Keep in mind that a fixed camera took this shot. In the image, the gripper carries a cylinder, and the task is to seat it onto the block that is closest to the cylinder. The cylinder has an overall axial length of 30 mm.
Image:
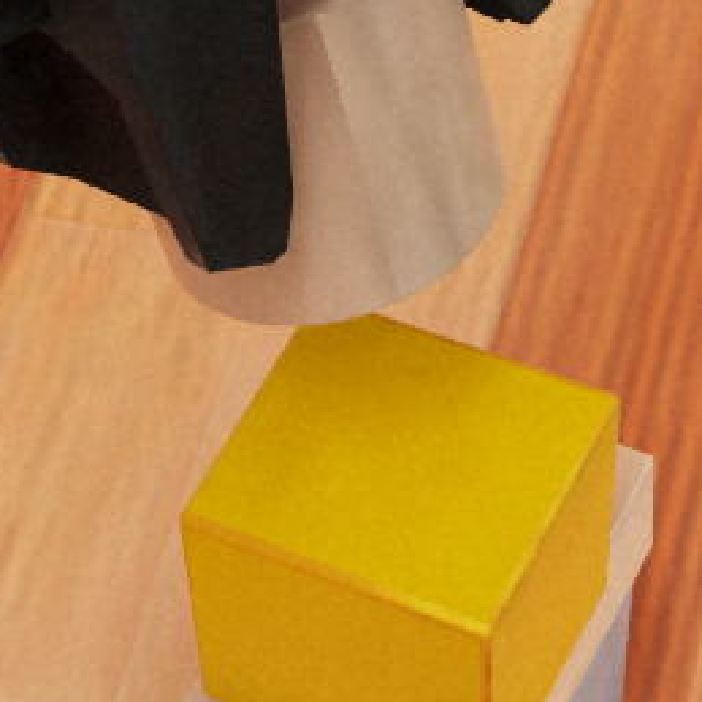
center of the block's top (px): [400, 454]
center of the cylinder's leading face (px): [334, 210]
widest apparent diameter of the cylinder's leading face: 352 px
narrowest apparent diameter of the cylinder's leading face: 217 px
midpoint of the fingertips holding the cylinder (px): [288, 81]
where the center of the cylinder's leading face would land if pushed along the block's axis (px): [341, 355]
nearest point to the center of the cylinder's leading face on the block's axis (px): [396, 311]
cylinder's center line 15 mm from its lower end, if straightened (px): [329, 87]
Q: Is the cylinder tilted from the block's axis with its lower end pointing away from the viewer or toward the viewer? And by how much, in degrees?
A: toward, 9 degrees
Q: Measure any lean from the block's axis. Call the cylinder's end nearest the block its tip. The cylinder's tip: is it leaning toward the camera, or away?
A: toward
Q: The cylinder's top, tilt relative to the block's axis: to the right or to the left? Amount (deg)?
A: left, 11 degrees
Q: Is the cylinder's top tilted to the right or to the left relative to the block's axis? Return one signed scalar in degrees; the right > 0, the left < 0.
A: -11
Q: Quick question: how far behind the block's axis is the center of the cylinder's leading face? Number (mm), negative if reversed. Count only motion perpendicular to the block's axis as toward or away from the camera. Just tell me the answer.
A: 11.3
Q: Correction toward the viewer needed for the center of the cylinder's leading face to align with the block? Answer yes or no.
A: yes
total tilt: 14 degrees
